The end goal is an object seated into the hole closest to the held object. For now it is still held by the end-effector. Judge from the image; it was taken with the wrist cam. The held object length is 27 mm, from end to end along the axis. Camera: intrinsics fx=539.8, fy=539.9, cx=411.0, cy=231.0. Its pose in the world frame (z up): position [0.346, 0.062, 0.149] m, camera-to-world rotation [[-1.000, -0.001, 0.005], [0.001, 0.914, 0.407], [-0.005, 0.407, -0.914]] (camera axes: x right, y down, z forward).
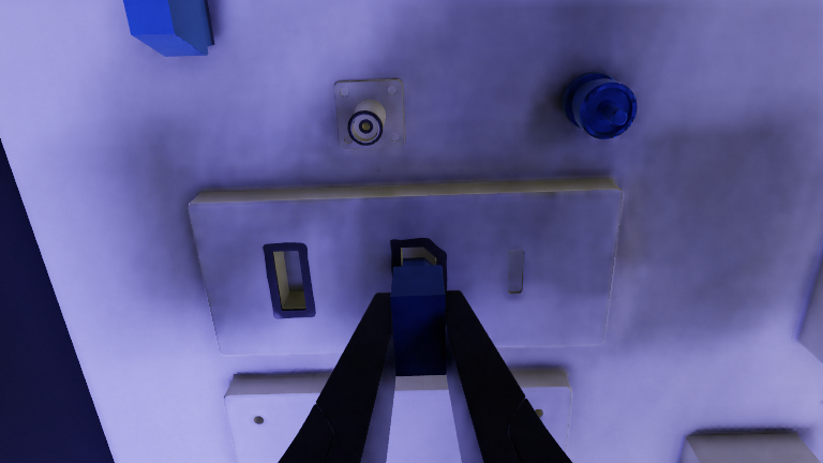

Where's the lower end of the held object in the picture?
(418, 285)
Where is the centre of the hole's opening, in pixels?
(419, 276)
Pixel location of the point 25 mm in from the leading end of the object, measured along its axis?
(419, 333)
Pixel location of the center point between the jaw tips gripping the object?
(412, 305)
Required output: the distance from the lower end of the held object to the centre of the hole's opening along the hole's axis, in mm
6.5 mm
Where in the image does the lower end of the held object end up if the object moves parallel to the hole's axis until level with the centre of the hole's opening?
(418, 273)
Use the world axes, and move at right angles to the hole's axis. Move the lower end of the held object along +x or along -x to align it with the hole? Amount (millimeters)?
-x, 0.2 mm
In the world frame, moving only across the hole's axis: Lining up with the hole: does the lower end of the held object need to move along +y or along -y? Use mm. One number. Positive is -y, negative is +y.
-0.8
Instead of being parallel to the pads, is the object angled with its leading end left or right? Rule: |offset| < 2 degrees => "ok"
ok
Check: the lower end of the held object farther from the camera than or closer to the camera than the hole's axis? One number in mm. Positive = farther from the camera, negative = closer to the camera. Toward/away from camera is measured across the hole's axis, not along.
-0.8
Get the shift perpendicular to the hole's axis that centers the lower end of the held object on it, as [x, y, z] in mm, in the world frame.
[-0.2, 0.8, 0.0]
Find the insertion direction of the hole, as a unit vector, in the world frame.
[0.00, 0.00, -1.00]
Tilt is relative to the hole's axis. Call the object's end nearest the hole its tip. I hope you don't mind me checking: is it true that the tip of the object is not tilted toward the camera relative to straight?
Yes
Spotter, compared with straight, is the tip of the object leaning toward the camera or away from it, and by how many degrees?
Away from the camera, 4°
